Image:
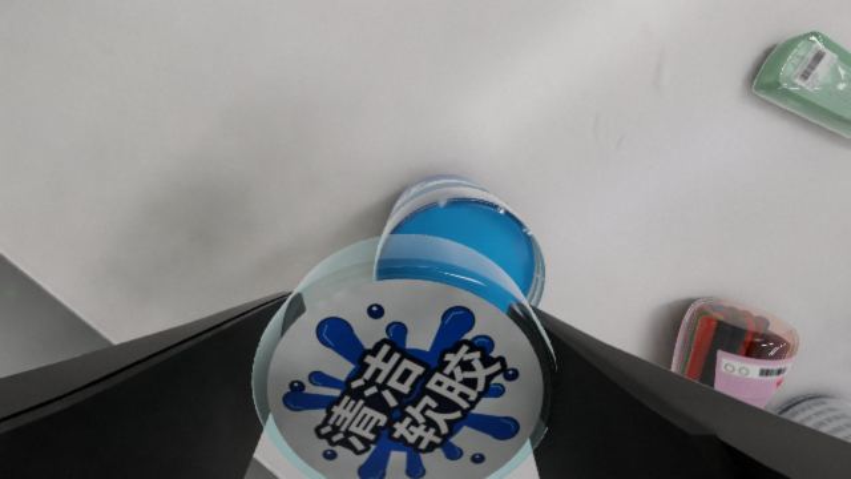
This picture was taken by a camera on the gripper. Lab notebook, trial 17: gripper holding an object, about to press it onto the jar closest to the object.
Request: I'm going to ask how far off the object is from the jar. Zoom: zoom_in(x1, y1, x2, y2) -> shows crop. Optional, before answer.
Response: zoom_in(210, 19, 670, 479)
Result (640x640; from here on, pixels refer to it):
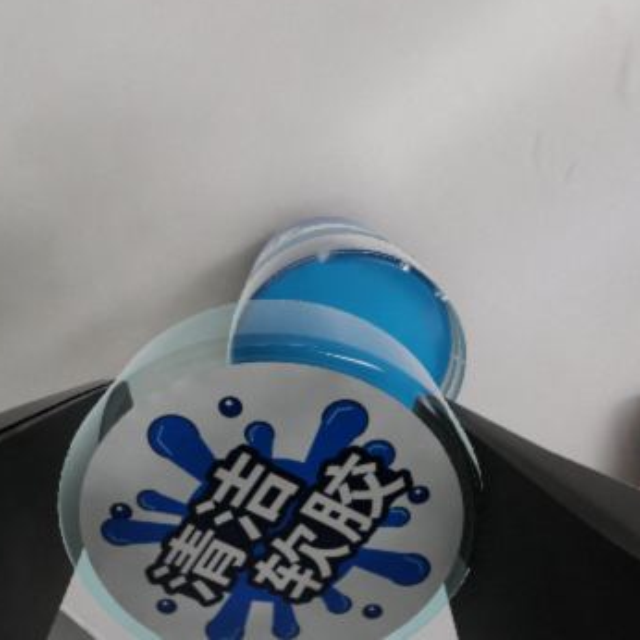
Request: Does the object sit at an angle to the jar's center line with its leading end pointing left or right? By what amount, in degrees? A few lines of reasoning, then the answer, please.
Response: Leading end at (277, 466)
10 mm back along its center line: (274, 506)
If it were straight, that would be at (275, 506)
The difference has a component of 0.7 px left
At about 6.05 px/mm, that's 0.7 / 6.05 = 0.1 mm
Its back end leans asin(0.1 / 10) = 1° that way, so its leading end points right
Final answer: 1° right
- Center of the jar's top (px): (347, 370)
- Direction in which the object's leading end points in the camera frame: [-0.01, -0.31, 0.95]
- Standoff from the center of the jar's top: 34.1 mm
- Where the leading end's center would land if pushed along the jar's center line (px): (280, 379)
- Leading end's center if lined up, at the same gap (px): (371, 453)
